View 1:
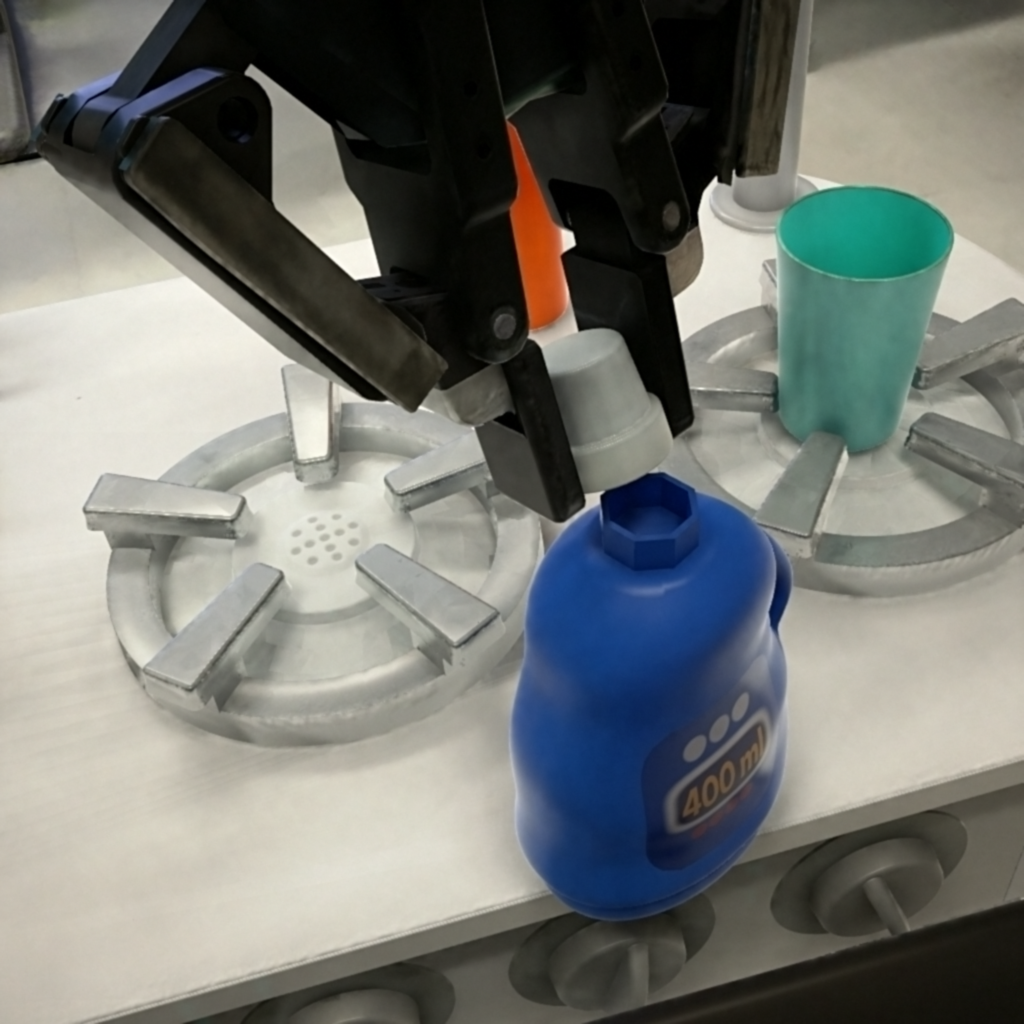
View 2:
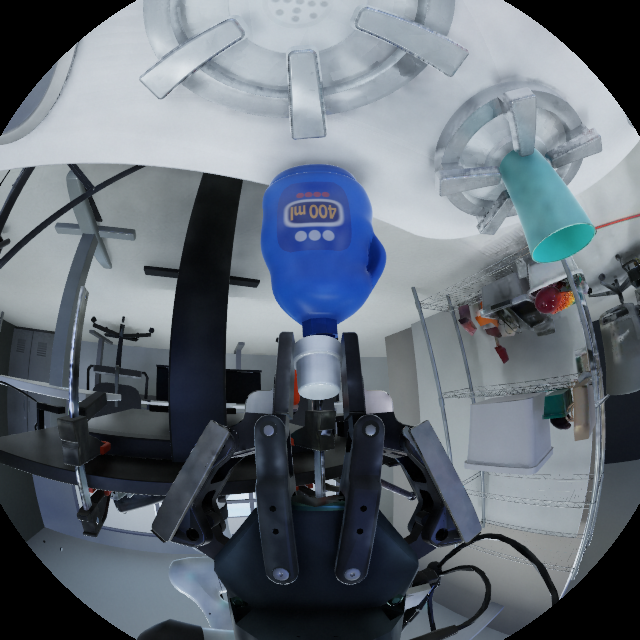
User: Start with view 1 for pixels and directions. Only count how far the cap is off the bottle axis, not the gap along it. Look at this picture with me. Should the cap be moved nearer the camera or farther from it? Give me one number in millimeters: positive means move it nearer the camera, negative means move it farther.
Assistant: +4 mm
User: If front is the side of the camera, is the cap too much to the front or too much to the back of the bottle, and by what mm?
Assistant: Too much to the back, 4 mm.
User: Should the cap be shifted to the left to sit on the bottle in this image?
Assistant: No
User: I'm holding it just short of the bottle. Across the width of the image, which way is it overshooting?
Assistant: To the left.
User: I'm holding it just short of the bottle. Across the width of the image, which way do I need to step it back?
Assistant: To the right.
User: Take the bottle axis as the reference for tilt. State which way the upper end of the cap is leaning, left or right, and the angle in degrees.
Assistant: Left, 16 degrees
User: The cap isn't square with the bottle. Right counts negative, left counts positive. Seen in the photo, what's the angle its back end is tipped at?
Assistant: 16°
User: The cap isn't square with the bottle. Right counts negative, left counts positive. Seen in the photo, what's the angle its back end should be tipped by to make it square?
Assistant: -16°
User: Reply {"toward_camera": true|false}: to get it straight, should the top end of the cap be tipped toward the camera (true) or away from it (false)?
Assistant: {"toward_camera": true}
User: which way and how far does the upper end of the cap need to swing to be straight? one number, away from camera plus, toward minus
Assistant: -17°
